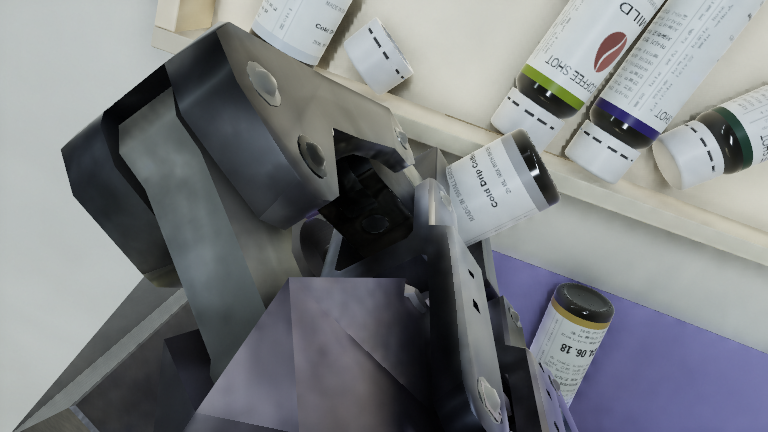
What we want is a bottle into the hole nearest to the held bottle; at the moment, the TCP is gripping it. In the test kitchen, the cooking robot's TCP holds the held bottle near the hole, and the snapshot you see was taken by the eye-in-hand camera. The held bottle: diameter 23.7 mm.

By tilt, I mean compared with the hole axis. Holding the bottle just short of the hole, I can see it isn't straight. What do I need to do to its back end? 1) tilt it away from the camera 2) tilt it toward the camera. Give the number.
2

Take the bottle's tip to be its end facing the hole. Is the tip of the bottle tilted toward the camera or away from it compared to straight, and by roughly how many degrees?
Toward the camera, 8°

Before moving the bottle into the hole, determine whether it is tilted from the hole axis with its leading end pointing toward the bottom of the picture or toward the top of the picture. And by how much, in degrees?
0 deg

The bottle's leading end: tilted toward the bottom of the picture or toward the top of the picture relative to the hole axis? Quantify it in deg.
0 deg
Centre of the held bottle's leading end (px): [338, 268]
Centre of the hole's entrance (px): [327, 252]
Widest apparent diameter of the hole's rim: 77 px
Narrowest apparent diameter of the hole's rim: 43 px
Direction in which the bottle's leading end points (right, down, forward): [-0.84, 0.45, 0.31]
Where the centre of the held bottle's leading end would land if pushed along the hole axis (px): [335, 269]
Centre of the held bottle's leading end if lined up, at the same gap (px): [330, 250]
